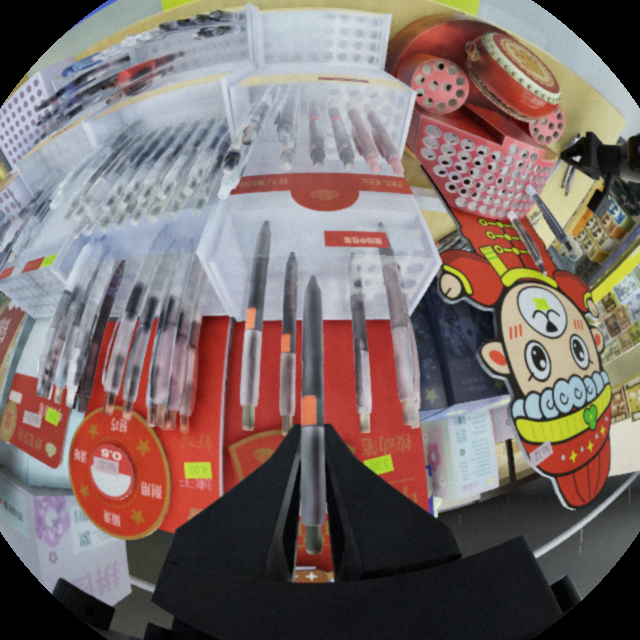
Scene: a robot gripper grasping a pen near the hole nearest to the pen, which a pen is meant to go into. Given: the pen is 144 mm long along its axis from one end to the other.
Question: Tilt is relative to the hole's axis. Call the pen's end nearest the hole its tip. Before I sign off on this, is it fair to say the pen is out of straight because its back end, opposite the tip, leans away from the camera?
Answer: No
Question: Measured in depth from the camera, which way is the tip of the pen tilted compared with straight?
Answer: Away from the camera
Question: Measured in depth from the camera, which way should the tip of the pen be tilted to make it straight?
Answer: Toward the camera
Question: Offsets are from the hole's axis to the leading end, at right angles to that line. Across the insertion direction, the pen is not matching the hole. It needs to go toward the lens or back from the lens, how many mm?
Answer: Back from the lens, 2.5 mm.
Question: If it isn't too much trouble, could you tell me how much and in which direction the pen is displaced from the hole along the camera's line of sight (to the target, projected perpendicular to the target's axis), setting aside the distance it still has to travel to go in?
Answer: 2.5 mm toward the camera
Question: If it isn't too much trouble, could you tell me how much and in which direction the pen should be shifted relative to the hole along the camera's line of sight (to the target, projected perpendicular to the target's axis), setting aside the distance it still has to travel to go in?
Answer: 2.5 mm away from the camera
